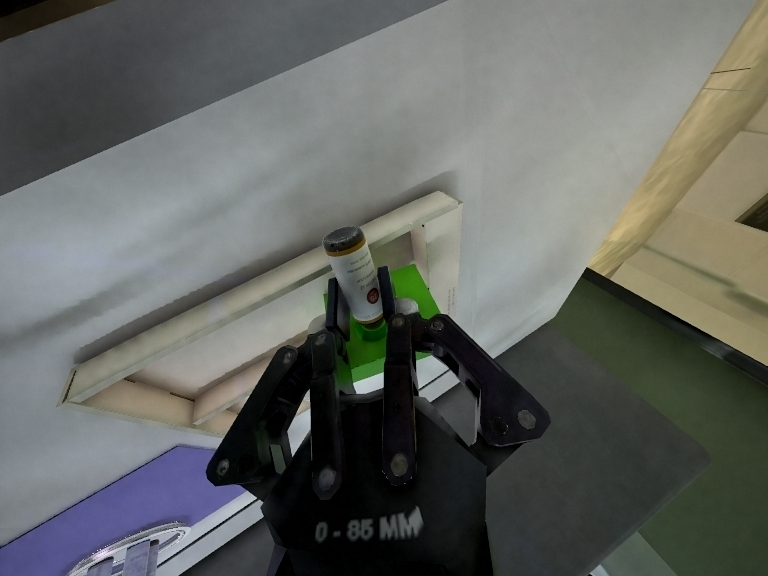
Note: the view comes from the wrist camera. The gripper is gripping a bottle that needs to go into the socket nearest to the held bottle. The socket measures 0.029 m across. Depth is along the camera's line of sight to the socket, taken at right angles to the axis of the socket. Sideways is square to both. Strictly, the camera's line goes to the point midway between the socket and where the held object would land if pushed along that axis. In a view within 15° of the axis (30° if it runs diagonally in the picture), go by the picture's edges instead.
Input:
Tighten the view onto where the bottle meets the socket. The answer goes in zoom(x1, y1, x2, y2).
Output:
zoom(290, 200, 480, 390)
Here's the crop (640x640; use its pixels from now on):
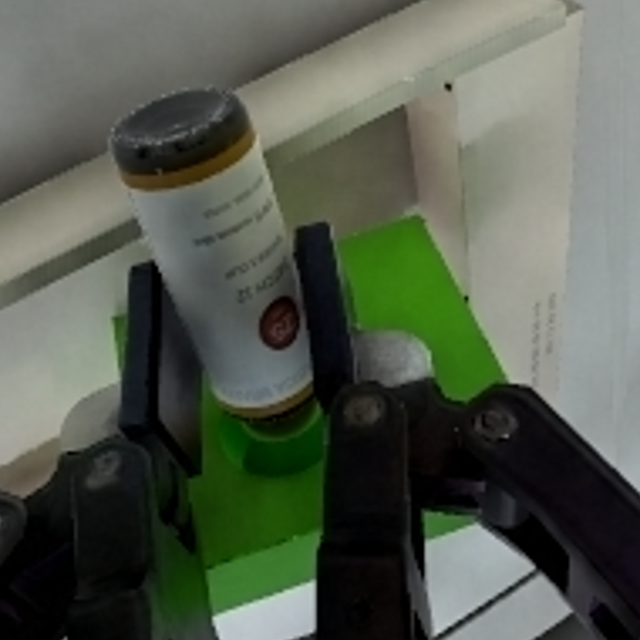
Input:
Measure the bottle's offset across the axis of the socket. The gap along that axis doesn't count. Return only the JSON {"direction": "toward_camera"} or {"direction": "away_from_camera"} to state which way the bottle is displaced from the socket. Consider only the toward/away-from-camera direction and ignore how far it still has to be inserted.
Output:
{"direction": "toward_camera"}
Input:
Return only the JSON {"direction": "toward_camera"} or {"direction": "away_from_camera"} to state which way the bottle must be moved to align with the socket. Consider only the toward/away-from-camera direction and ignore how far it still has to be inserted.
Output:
{"direction": "away_from_camera"}
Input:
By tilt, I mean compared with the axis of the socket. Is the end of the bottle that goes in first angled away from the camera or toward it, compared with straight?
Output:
toward
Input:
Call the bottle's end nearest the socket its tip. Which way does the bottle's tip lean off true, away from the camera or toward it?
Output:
Toward
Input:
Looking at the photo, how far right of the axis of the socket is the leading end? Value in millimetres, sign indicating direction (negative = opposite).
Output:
0.9
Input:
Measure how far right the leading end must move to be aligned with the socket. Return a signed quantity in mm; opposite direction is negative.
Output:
-0.9
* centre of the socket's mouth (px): [281, 418]
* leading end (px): [281, 409]
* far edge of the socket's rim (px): [260, 371]
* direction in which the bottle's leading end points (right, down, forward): [0.23, 0.78, 0.59]
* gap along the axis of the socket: 7.4 mm
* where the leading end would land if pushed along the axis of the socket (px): [289, 426]
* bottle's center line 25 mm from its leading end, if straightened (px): [252, 343]
